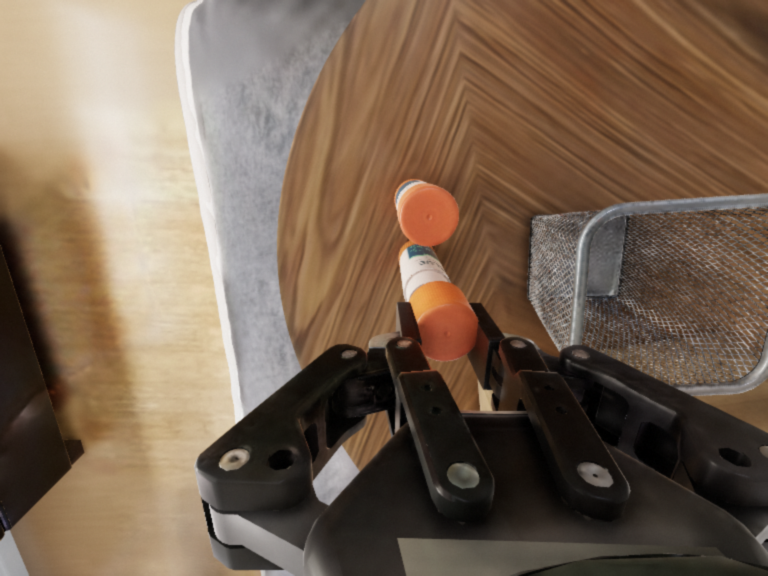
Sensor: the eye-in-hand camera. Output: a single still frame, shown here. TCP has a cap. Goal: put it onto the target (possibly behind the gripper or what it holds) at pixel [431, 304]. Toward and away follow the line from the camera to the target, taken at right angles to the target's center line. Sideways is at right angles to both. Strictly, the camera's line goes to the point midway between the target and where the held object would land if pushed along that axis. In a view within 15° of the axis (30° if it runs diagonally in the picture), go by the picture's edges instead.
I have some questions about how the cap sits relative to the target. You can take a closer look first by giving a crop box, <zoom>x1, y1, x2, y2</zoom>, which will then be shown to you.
<zoom>370, 250, 480, 360</zoom>
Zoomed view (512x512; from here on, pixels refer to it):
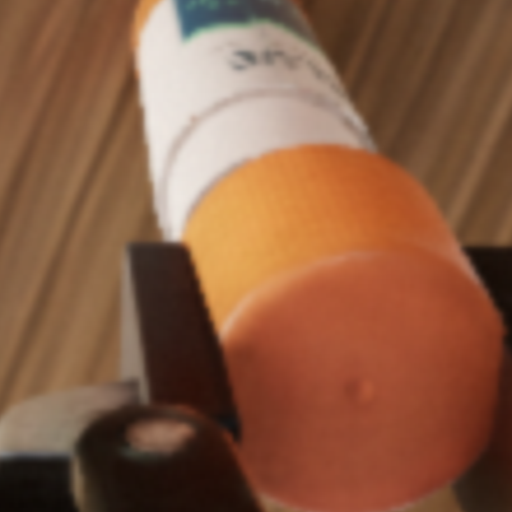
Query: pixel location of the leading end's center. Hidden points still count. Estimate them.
(311, 272)
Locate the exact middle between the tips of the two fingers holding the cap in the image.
(313, 336)
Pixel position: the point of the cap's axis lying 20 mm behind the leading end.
(349, 367)
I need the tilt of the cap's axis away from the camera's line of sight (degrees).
27 degrees
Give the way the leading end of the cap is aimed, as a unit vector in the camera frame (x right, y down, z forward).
[-0.03, -0.37, 0.93]
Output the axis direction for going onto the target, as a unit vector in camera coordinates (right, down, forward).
[0.01, -0.32, 0.95]
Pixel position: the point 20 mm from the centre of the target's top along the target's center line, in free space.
(313, 328)
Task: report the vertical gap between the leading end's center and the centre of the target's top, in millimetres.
12.6 mm
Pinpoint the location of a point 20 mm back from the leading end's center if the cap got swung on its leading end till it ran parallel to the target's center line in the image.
(341, 355)
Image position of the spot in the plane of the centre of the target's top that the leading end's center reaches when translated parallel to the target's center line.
(296, 228)
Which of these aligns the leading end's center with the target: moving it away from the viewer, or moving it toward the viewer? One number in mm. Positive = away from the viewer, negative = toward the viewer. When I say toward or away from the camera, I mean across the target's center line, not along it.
2.4
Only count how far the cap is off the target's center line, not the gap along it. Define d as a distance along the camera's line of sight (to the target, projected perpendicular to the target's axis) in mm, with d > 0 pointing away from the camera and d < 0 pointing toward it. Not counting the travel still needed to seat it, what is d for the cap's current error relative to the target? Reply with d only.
-2.4
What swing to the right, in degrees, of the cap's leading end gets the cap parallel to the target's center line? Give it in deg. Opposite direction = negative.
1
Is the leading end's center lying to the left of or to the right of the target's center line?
right
